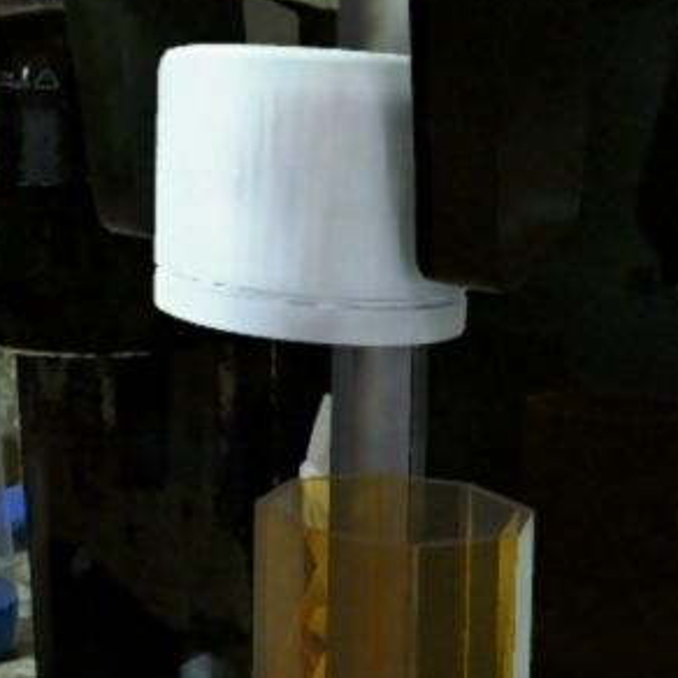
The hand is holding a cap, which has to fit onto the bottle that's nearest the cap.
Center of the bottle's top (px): (392, 505)
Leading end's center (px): (307, 312)
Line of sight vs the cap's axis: 79.2 degrees
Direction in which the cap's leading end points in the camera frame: [-0.07, 0.98, 0.17]

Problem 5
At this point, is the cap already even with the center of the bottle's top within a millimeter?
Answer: No
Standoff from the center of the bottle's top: 17.7 mm
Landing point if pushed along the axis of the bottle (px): (305, 485)

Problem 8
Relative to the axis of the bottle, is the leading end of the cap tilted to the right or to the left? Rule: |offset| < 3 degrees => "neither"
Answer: Left

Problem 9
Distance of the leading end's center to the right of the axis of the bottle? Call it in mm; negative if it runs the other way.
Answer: -8.5

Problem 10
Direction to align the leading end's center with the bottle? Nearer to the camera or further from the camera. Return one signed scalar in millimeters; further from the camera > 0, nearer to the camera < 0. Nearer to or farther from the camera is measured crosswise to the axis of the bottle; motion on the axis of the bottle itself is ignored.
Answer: -5.5

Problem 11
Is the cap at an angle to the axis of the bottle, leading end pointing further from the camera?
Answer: Yes
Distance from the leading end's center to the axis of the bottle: 10.1 mm
